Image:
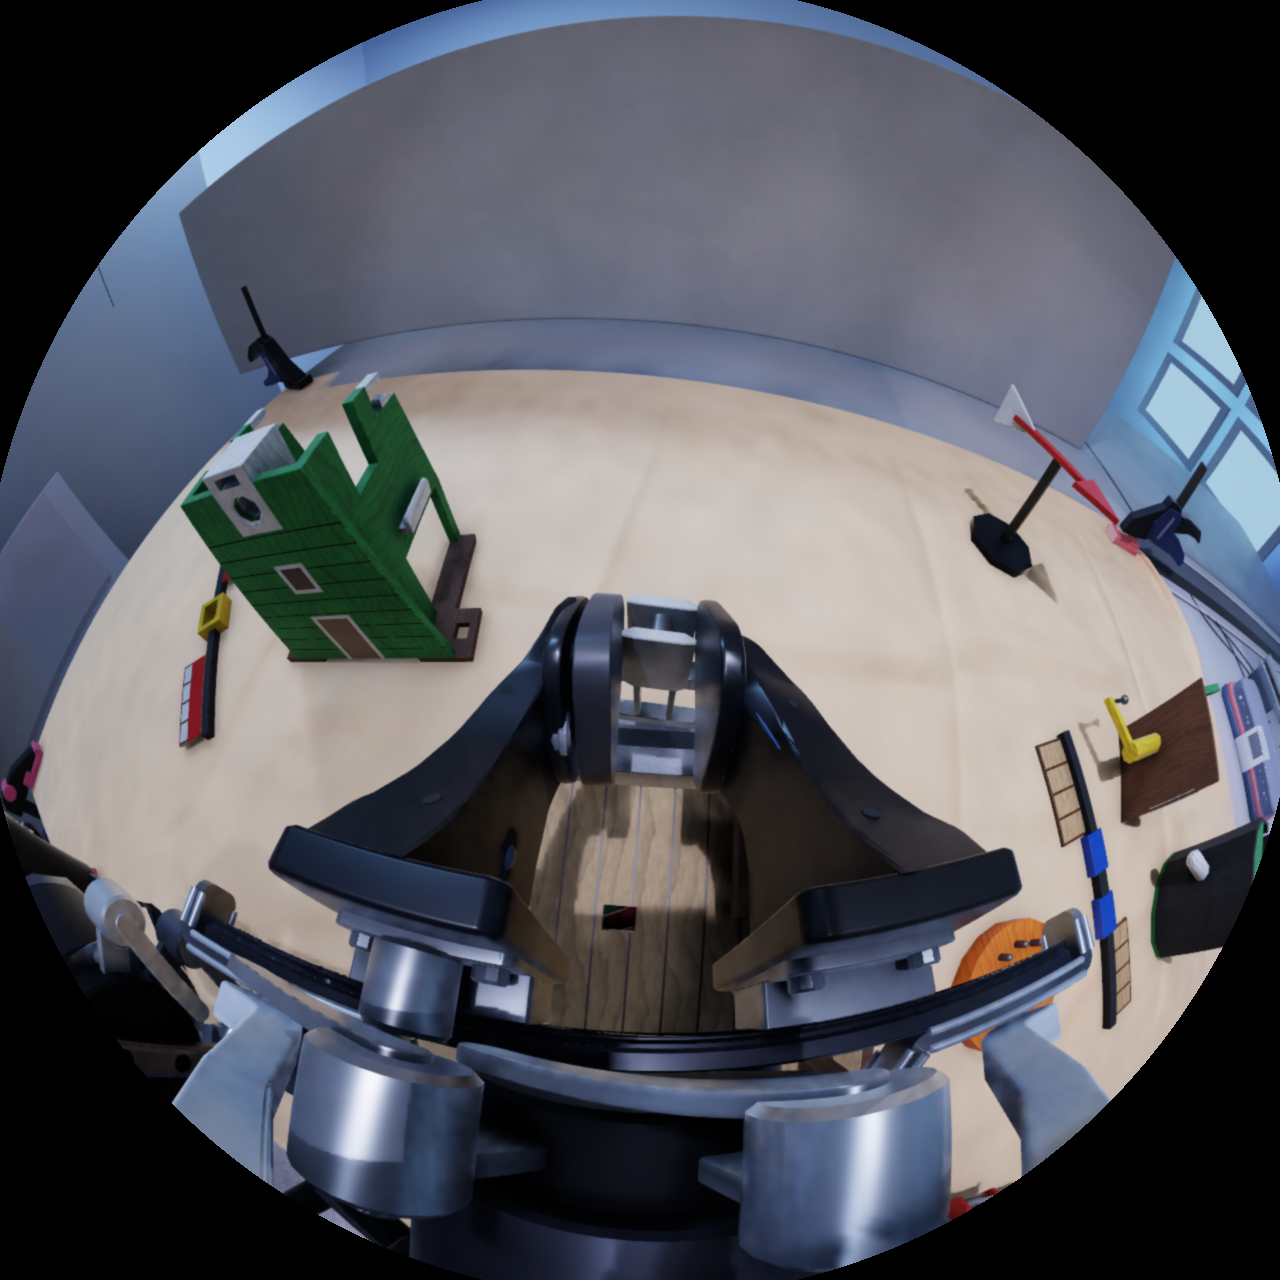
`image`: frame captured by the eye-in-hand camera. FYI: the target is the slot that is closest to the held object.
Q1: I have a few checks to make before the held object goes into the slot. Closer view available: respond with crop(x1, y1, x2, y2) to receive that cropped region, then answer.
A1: crop(530, 590, 770, 830)
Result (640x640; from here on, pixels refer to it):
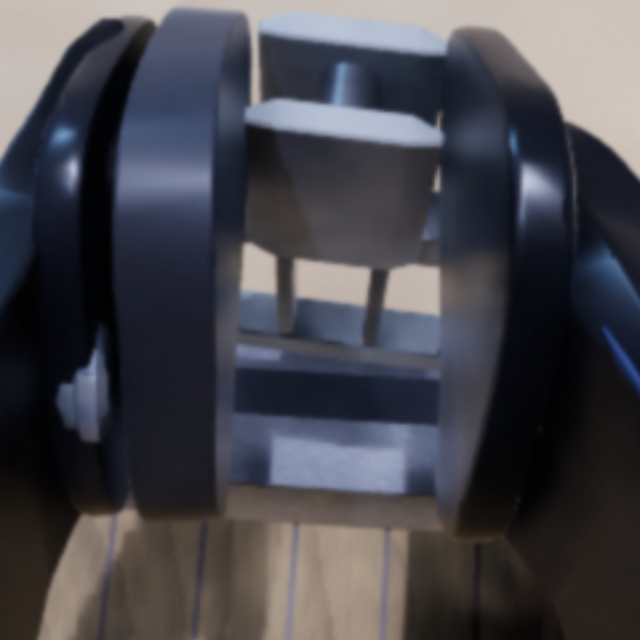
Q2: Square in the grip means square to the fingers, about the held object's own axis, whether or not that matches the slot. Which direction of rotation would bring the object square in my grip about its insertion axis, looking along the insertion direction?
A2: Counterclockwise
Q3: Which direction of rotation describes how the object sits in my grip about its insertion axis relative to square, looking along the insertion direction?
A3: Clockwise
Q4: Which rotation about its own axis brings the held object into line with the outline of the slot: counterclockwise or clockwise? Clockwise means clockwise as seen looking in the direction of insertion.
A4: Counterclockwise
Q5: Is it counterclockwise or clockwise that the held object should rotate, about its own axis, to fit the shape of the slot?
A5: Counterclockwise
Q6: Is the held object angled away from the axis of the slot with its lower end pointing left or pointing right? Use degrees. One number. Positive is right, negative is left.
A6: 0
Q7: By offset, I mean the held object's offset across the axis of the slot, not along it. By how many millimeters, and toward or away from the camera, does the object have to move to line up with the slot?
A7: 2 mm toward the camera.
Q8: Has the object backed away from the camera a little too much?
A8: Yes
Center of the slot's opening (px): (336, 396)
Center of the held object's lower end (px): (326, 346)
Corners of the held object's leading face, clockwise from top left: (181, 312), (476, 351), (473, 379), (176, 339)
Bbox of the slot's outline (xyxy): [183, 363, 485, 427]
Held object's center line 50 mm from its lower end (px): (342, 164)
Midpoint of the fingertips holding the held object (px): (347, 70)
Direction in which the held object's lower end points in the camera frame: [-0.01, 0.52, 0.85]
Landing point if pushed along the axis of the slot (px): (323, 381)
